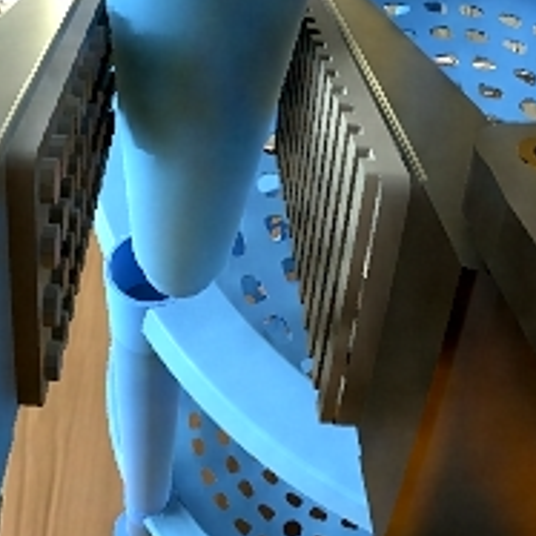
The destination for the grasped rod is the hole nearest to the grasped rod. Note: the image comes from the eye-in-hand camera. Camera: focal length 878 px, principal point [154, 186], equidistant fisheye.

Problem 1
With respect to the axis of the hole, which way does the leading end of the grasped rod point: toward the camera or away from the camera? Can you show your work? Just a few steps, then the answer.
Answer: If it were straight, the grasped rod would be seen about 29° from end-on
It's seen about 15° from end-on
Its tail end leans 29 - 15 = 14° toward the camera, so its leading end points away from the camera
Final answer: Away
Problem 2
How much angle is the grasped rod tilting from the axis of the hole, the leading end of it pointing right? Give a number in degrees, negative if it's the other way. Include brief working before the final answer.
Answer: Leading end at [180, 262]
50 mm back along its center line: [187, 191]
If it were straight, that would be at [189, 128]
The difference has a component of 0.7 px left
At about 5.54 px/mm, that's 0.7 / 5.54 = 0.1 mm
Its tail end leans asin(0.1 / 50) = 0° that way
Final answer: 0
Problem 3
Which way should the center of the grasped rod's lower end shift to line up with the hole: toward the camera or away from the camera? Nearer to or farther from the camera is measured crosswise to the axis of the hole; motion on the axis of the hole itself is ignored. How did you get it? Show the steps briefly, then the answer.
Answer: Leading end at [180, 262], hole at [149, 266]
Gap along the axis ≈ 14.3 mm
Pushed straight in, it lands at [178, 291]
Its miss has a component of 23.1 px toward the camera
Scale that way ≈ 3.56 px/mm
Offset = 23.1 / 3.56 = 6.5 mm
Final answer: Away
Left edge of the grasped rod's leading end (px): [143, 261]
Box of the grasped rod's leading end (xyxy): [143, 227, 217, 298]
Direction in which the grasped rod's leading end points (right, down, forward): [0.00, 0.33, 0.94]
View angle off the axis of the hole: 29 degrees
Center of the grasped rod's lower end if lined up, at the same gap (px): [150, 237]
